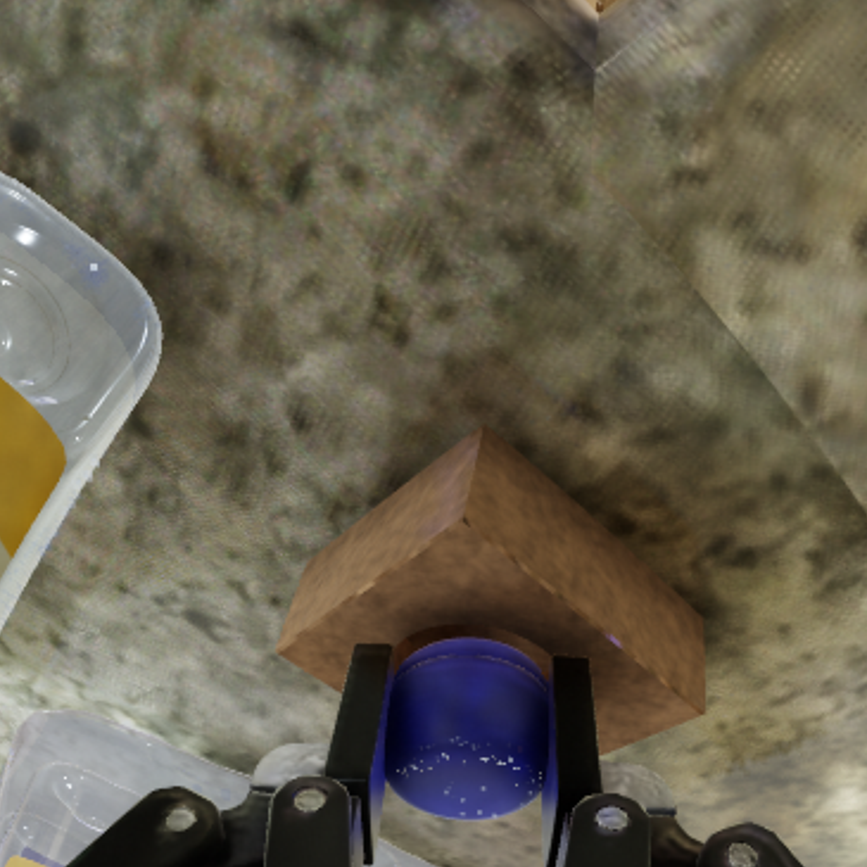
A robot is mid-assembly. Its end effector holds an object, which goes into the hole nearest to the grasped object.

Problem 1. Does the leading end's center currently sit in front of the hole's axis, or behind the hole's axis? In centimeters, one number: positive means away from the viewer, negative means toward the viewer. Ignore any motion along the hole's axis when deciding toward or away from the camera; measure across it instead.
-0.7
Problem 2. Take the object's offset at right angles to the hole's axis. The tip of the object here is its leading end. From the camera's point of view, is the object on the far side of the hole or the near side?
The near side
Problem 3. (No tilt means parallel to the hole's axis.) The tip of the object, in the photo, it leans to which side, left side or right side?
left
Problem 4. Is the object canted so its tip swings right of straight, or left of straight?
Left
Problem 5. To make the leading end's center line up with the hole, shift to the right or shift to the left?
right
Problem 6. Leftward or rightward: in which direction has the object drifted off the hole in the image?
Leftward
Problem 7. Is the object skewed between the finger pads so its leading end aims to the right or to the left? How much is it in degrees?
0.1° right
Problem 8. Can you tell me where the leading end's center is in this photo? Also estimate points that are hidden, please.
(470, 683)
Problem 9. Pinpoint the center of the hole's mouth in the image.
(477, 684)
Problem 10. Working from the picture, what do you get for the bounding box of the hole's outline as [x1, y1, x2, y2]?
[386, 624, 568, 734]
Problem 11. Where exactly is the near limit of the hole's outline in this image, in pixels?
(487, 626)
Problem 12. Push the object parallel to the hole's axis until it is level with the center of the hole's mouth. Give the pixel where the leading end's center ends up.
(474, 663)
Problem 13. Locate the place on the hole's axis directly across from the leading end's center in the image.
(473, 703)
